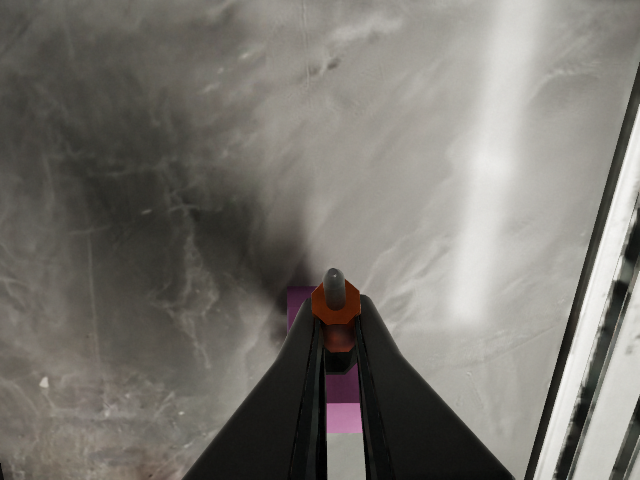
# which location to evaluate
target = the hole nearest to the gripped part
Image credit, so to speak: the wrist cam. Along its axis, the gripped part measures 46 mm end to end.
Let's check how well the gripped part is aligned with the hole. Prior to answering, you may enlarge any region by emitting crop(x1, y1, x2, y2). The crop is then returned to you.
crop(210, 210, 420, 420)
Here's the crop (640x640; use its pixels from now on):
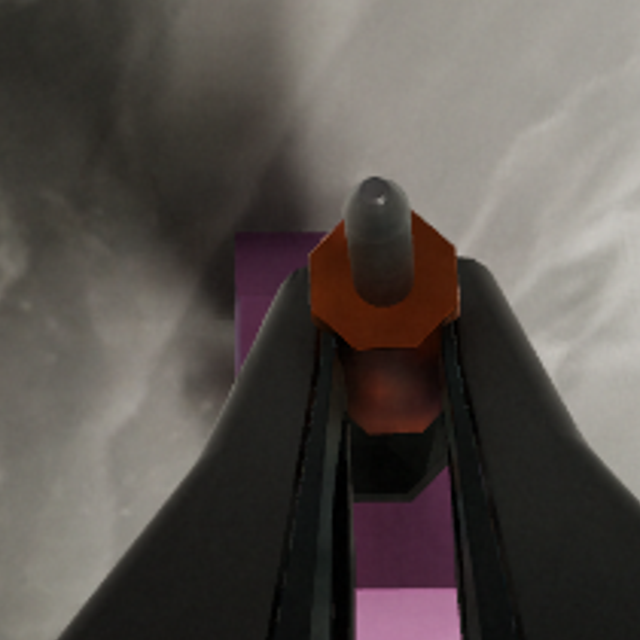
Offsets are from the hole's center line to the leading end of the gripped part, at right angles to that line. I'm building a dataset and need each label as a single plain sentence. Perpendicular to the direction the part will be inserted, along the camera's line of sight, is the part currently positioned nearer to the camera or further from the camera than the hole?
It is positioned nearer to the camera.
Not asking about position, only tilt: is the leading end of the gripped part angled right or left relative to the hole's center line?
right
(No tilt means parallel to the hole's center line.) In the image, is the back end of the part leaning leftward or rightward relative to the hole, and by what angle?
Leftward, 5°
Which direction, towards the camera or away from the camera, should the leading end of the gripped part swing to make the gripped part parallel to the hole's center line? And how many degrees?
towards, 8 degrees
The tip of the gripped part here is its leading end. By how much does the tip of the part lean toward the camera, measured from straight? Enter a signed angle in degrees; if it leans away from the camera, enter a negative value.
-8°
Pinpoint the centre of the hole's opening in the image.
(376, 428)
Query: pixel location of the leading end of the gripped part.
(392, 370)
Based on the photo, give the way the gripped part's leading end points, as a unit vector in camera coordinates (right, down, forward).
[0.06, 0.41, 0.91]
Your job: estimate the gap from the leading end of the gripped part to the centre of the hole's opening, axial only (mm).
20.2 mm
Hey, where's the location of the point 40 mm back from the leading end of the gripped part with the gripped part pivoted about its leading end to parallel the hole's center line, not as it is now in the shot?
(431, 157)
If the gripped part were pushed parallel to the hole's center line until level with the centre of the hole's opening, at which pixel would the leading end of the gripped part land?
(378, 450)
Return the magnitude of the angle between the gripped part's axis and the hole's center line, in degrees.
9 degrees
